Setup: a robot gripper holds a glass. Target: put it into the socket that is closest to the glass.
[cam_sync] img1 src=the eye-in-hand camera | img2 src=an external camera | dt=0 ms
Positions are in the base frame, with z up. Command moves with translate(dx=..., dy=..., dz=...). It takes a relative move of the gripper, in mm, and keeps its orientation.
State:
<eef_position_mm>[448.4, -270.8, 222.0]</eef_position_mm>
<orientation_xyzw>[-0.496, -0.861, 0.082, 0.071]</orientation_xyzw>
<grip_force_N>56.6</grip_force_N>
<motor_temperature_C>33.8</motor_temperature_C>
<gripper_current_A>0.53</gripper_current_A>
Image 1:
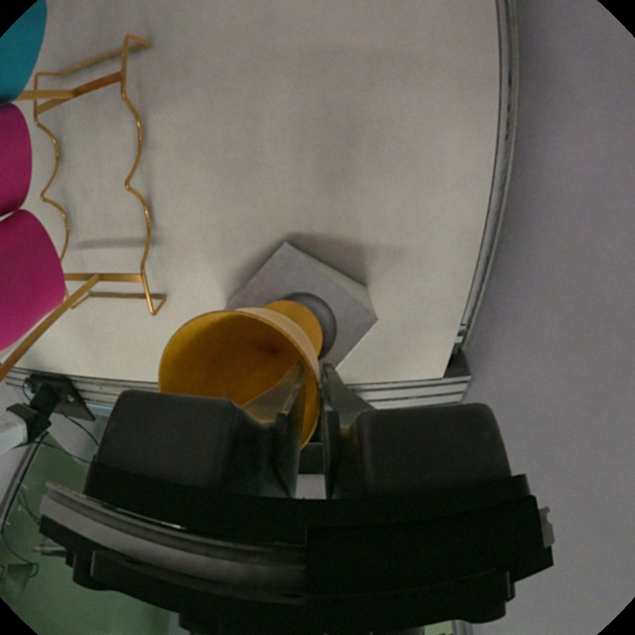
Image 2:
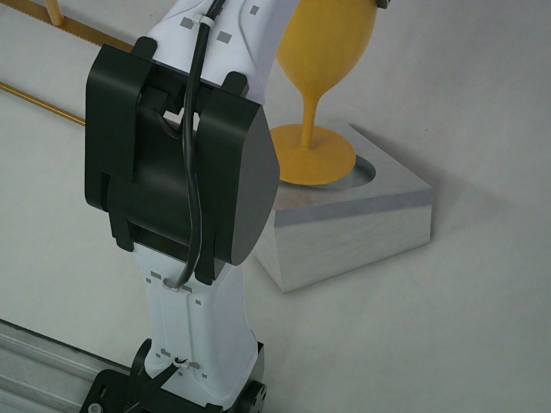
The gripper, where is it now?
[448.4, -270.8, 222.0]

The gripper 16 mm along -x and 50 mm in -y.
translate(dx=-16.0, dy=-50.0, dz=0.0)
